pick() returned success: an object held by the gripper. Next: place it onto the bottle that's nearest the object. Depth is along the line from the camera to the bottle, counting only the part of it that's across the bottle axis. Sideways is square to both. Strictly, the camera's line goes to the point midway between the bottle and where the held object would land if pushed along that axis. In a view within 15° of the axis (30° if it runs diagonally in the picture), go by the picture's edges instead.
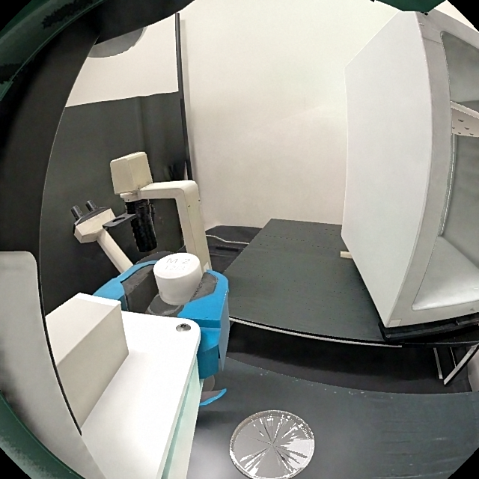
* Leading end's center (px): (182, 289)
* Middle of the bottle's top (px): (164, 303)
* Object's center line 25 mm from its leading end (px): (176, 266)
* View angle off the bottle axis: 52°
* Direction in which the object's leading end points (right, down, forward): [0.05, 0.90, 0.43]
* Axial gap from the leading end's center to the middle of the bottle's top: 15.6 mm
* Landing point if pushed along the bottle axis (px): (185, 302)
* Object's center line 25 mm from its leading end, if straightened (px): (176, 266)
